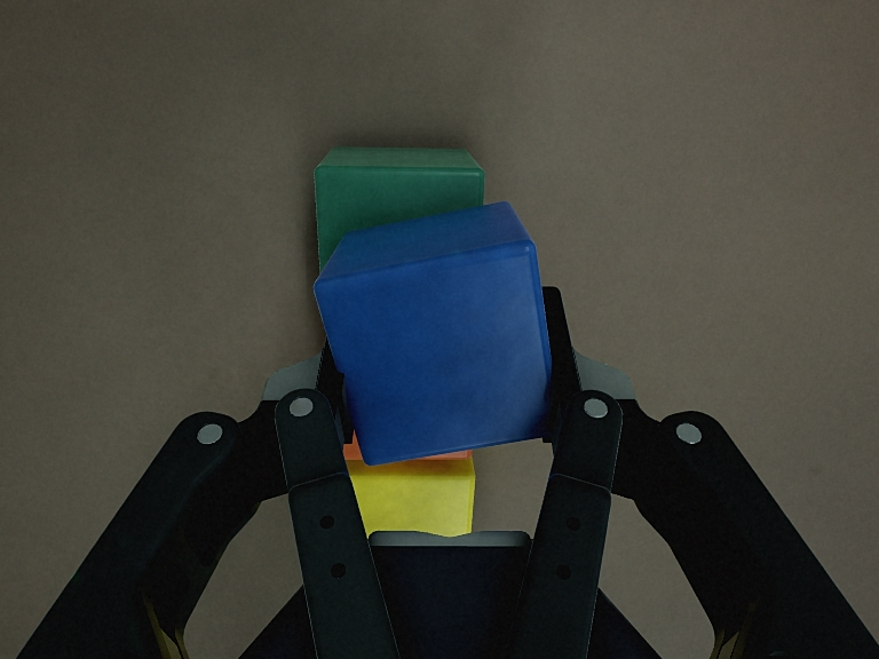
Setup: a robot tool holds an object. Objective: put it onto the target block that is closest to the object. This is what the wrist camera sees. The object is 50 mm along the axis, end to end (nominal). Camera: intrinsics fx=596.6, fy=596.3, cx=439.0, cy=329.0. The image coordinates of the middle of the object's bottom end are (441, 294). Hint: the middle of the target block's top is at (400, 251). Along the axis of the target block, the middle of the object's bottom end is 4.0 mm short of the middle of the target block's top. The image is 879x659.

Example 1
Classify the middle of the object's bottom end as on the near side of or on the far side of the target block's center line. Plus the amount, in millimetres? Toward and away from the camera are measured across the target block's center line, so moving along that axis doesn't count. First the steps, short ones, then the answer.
Leading end at (441, 294), target block at (400, 251)
Gap along the axis ≈ 4.0 mm
Pushed straight on, it lands at (440, 289)
Its miss has a component of 42.3 px to the far side
Scale that way ≈ 3.1 px/mm
Offset = 42.3 / 3.1 = 13.6 mm
Answer: 13.6 mm to the far side
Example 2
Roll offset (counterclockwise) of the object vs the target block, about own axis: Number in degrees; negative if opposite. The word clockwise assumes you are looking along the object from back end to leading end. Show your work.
Across its leading end, its midline runs from (363, 308) to (521, 279)
Matched to the target block, that would run from (361, 292) to (522, 295)
So it's rolled about 12° counterclockwise
Answer: +12
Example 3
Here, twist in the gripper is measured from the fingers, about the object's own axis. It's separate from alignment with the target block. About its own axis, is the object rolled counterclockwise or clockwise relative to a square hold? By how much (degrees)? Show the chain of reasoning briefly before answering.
Across its leading end, its midline runs from (363, 308) to (521, 279)
Square in the fingers, that would run from (361, 294) to (522, 294)
So it's rolled about 11° counterclockwise
Answer: 11° counterclockwise
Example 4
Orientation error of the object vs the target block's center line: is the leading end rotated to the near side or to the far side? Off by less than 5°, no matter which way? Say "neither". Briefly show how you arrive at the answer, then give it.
Leading end at (441, 294)
30 mm back along its center line: (442, 331)
If it were straight, that would be at (449, 334)
The difference has a component of 2.8 px to the near side
At about 3.49 px/mm, that's 2.8 / 3.49 = 0.8 mm
Its back end leans asin(0.8 / 30) = 2° that way, so its leading end points to the far side
Answer: neither
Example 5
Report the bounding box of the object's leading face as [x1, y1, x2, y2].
[343, 199, 532, 378]
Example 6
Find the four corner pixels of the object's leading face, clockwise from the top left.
(343, 231), (509, 199), (532, 352), (381, 378)
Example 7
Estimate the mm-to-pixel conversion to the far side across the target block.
3.2
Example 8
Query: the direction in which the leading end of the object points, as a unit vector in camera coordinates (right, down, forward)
[0.00, -0.38, 0.92]
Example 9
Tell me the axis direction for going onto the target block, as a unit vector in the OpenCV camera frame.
[-0.06, -0.40, 0.91]
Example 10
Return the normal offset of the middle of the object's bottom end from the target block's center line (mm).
17.6
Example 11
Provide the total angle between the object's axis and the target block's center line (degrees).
4
